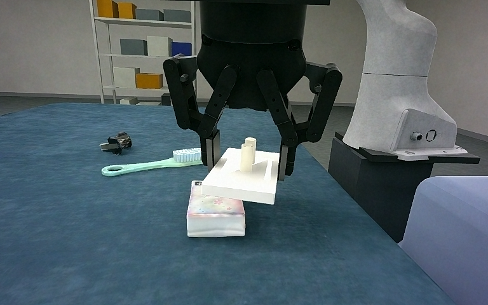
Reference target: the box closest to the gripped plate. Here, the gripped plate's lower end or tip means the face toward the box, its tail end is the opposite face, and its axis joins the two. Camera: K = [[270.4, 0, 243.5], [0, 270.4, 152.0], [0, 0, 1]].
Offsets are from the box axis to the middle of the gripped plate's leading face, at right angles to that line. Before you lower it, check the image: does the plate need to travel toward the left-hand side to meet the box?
Yes

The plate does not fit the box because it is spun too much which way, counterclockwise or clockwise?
clockwise

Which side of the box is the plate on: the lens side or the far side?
the lens side
